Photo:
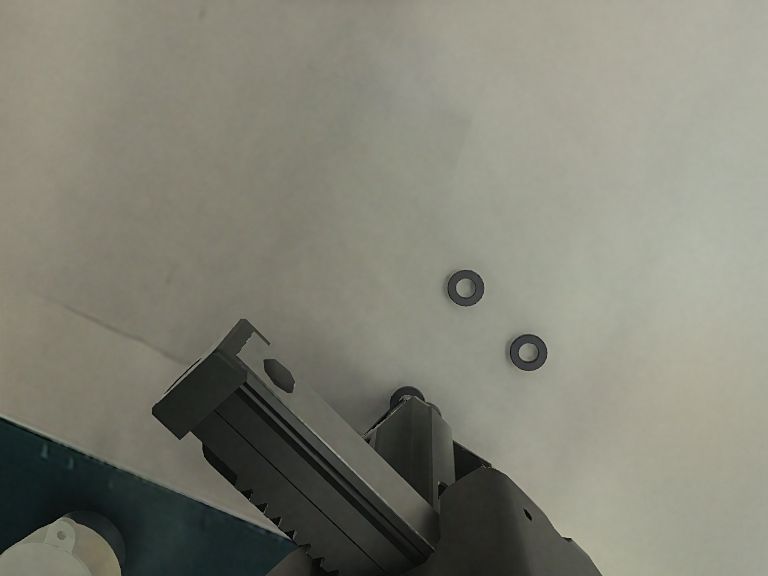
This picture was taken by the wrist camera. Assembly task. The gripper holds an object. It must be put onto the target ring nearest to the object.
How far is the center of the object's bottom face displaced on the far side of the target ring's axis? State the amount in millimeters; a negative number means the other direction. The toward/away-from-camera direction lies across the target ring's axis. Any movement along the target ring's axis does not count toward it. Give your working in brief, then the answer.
Leading end at (424, 417), target ring at (407, 405)
Gap along the axis ≈ 1.2 mm
Pushed straight on, it lands at (424, 416)
Its miss has a component of 5.4 px farther from the camera
Scale that way ≈ 3.69 px/mm
Offset = 5.4 / 3.69 = 1.5 mm
=> 1.5
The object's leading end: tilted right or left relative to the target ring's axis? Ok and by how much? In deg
7 deg left
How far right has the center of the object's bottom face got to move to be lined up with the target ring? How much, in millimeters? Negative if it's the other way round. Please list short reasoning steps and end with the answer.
Leading end at (424, 417), target ring at (407, 405)
Gap along the axis ≈ 1.2 mm
Pushed straight on, it lands at (424, 416)
Its miss has a component of 19.5 px right
Scale that way ≈ 3.81 px/mm
Offset = 19.5 / 3.81 = 5.1 mm
=> -5.1
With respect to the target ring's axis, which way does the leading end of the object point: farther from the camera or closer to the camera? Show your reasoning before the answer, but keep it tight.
Leading end at (424, 417)
10 mm back along its center line: (423, 437)
If it were straight, that would be at (421, 428)
The difference has a component of 7.6 px farther from the camera
At about 3.92 px/mm, that's 7.6 / 3.92 = 1.9 mm
Its tail end leans asin(1.9 / 10) = 11° that way, so its leading end points closer to the camera
=> Closer
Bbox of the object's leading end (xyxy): [405, 401, 442, 433]
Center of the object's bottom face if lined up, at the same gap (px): (406, 406)
